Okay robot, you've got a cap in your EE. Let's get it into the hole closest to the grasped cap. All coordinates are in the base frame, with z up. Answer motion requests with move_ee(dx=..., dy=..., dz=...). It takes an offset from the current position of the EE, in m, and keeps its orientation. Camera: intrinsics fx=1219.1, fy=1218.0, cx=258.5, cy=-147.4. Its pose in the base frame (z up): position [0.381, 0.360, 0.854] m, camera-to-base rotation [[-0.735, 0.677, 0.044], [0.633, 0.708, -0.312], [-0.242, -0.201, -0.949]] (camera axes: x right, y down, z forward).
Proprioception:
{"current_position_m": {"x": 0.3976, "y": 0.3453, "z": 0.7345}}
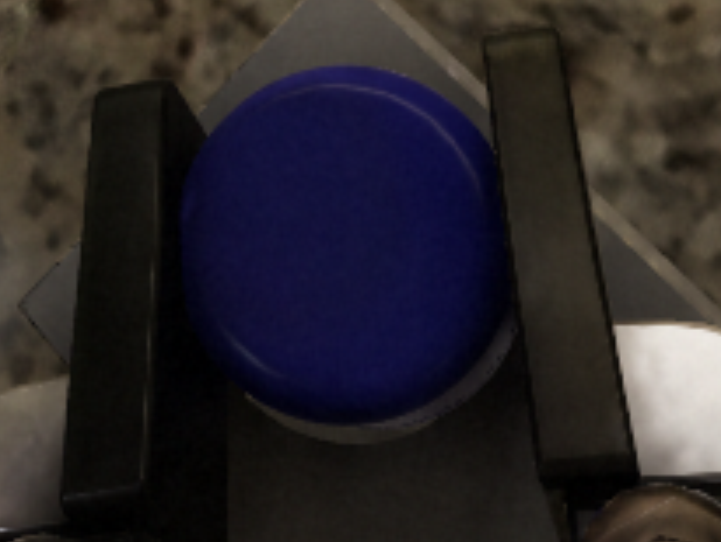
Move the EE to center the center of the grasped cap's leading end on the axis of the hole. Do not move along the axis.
move_ee(dx=0.0047, dy=-0.0011, dz=0.0000)
